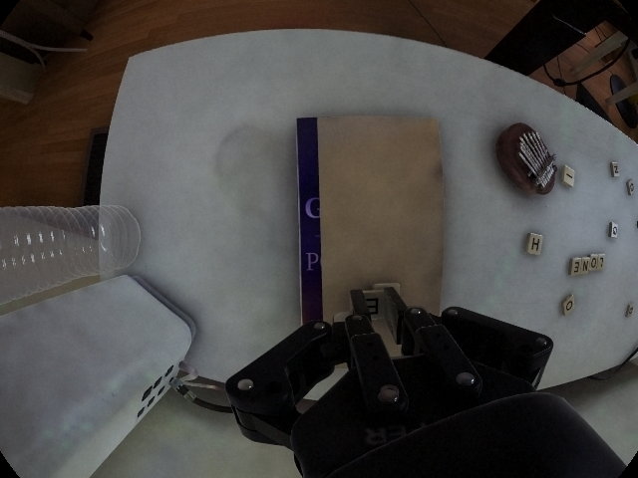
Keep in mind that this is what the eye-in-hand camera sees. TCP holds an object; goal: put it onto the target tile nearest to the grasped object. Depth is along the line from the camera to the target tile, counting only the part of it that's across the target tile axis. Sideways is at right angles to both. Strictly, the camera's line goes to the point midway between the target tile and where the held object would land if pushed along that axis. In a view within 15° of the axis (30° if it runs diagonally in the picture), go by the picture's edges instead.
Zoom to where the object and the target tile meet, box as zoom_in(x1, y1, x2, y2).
zoom_in(330, 250, 430, 350)
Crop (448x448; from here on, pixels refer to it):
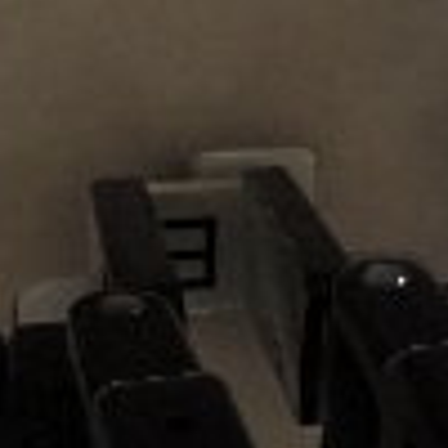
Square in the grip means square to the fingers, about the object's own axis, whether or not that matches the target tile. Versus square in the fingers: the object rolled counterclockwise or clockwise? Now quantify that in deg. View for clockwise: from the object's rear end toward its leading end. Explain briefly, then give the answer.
Across its leading end, its midline runs from [119, 246] to [246, 238]
Square in the fingers, that would run from [119, 248] to [246, 236]
So it's rolled about 2° clockwise
Answer: 2 deg clockwise
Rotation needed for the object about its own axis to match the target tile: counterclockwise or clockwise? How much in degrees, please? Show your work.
Across its leading end, its midline runs from [119, 246] to [246, 238]
Matched to the target tile, that would run from [119, 246] to [246, 238]
So it's rolled about 0°
Answer: 0 deg
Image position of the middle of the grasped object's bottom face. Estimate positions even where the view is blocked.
[183, 242]
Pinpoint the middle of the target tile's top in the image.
[253, 214]
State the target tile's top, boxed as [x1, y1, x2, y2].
[191, 152, 315, 274]
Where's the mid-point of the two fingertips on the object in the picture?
[186, 237]
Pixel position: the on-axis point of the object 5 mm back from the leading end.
[189, 253]
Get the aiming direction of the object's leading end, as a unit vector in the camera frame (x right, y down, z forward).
[0.01, -0.08, 1.00]
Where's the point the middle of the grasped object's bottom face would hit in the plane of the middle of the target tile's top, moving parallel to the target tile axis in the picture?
[176, 222]
